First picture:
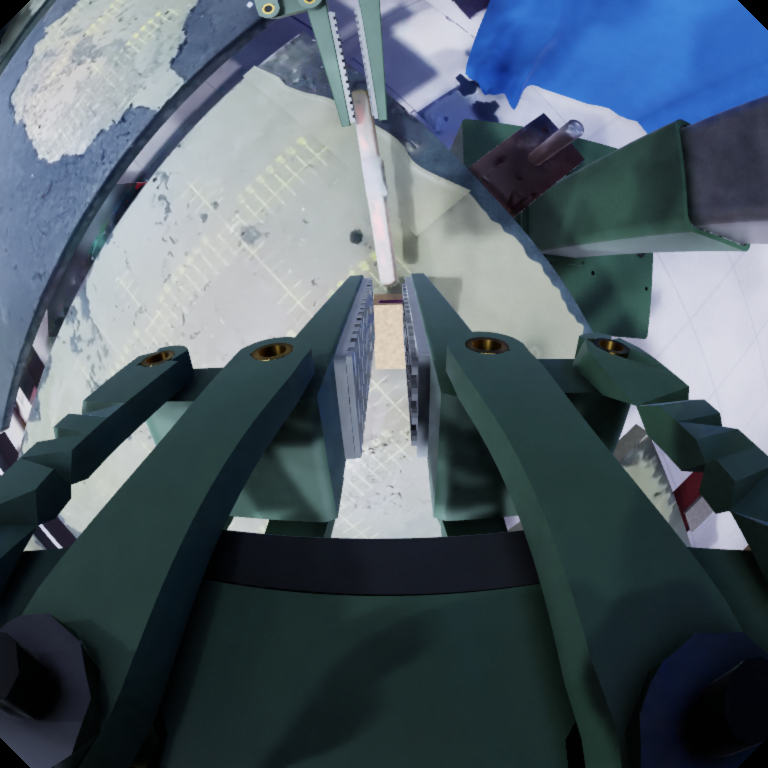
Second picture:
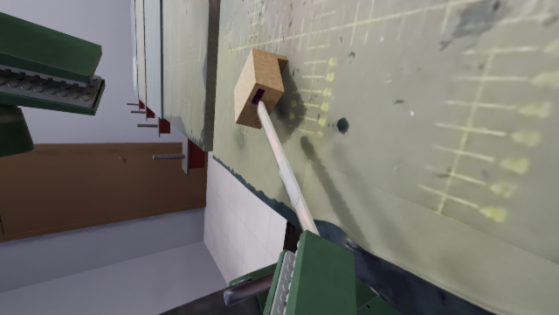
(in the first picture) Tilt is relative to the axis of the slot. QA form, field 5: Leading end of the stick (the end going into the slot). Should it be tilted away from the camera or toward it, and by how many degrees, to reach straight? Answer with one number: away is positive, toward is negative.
8.9°

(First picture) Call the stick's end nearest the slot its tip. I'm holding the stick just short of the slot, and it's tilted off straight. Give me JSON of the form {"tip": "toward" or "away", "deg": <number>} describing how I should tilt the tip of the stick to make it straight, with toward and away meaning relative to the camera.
{"tip": "away", "deg": 8.9}

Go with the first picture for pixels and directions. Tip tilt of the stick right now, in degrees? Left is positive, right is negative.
-6.3°

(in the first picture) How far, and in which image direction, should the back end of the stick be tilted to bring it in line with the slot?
6.3° to the right
